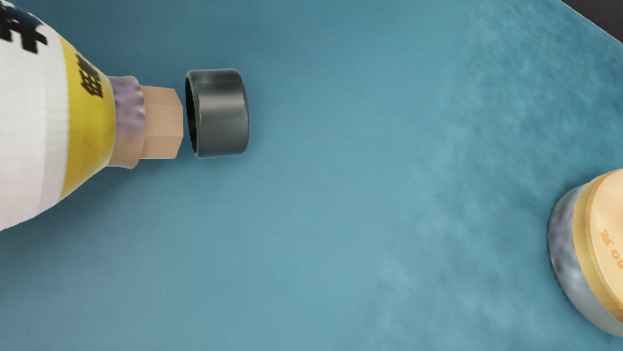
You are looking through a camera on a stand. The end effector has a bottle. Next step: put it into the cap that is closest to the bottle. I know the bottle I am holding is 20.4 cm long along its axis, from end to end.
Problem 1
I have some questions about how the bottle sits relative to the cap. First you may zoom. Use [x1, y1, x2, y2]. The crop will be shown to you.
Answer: [0, 0, 240, 240]
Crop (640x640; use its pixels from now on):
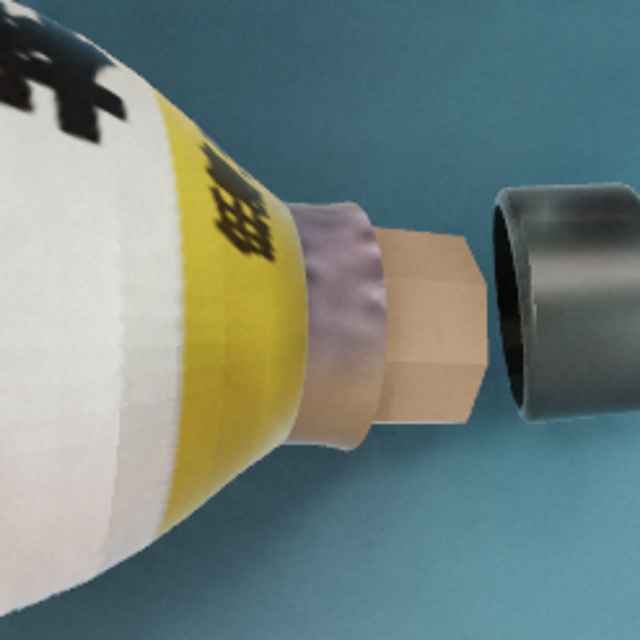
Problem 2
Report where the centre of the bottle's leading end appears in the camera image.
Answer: (450, 332)
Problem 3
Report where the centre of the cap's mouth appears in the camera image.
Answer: (508, 308)
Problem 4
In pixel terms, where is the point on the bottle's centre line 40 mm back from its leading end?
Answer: (81, 314)
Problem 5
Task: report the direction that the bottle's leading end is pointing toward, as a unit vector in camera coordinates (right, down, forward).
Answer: [0.78, -0.02, 0.63]
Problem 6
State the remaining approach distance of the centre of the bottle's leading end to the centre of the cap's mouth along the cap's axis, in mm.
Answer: 7.3 mm
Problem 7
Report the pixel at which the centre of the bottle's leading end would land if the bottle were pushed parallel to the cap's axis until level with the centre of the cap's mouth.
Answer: (510, 328)
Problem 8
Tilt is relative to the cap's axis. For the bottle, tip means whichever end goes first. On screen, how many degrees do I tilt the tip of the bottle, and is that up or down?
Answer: 7°, up
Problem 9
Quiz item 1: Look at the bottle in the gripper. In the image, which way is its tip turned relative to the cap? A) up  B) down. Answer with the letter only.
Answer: B
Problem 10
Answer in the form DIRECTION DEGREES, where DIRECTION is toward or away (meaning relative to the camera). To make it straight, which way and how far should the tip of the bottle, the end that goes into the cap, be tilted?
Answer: toward 18
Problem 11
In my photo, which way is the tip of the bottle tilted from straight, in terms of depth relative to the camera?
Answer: Away from the camera
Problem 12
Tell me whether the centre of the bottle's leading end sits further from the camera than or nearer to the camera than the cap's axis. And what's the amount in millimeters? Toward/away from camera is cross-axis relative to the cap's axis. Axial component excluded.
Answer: Can't tell exactly from this view: probably between 3.0 mm nearer and 10.0 mm further. I'd look again from closer, or from another side.
